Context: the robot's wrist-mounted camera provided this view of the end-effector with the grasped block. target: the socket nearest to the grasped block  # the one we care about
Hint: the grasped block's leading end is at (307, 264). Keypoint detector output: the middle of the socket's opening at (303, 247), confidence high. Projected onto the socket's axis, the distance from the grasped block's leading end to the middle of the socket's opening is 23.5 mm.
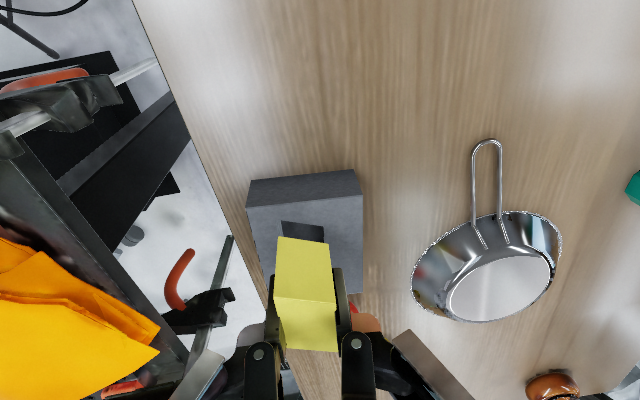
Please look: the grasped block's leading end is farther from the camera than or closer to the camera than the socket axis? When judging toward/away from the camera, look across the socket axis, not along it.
closer
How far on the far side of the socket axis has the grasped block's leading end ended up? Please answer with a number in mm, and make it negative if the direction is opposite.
-8.1
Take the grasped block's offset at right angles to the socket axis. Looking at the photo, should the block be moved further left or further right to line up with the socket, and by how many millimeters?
Further left, 2.0 mm
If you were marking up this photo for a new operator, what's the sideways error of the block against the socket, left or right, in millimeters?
Right, 2.0 mm
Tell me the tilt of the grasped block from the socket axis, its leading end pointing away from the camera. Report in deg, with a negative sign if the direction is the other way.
0
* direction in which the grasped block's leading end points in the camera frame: [-0.06, -0.55, 0.83]
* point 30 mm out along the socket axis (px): (304, 283)
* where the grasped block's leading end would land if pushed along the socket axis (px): (305, 238)
